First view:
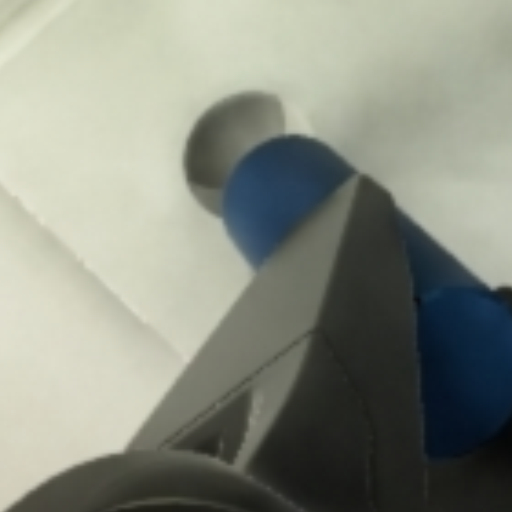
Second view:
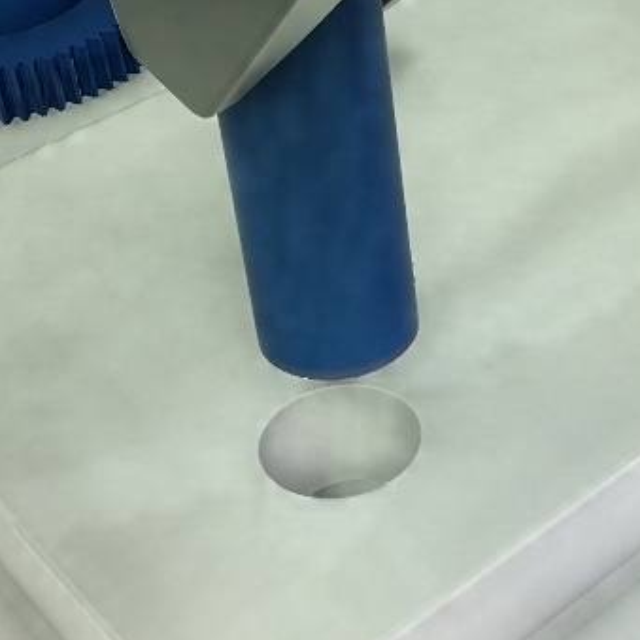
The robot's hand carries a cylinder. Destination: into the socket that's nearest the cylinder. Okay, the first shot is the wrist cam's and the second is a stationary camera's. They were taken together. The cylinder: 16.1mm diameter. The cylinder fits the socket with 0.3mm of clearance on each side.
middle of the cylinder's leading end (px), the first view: (286, 199)
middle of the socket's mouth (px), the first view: (250, 157)
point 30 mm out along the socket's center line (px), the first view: (319, 234)
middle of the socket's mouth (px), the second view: (339, 438)
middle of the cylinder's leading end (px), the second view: (338, 332)
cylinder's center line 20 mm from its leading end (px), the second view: (313, 159)
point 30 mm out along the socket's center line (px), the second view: (296, 195)
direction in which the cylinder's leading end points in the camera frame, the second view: [0.13, 0.87, 0.47]
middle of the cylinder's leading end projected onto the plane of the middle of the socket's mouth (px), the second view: (355, 429)
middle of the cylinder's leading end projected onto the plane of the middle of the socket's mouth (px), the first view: (259, 168)

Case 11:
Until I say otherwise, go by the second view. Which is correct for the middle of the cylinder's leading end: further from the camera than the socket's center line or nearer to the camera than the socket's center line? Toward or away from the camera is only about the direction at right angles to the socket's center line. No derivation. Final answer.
further

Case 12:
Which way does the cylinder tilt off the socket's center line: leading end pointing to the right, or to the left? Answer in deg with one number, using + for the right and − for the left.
-1

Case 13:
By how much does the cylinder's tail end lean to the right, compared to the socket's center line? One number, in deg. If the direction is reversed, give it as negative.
1
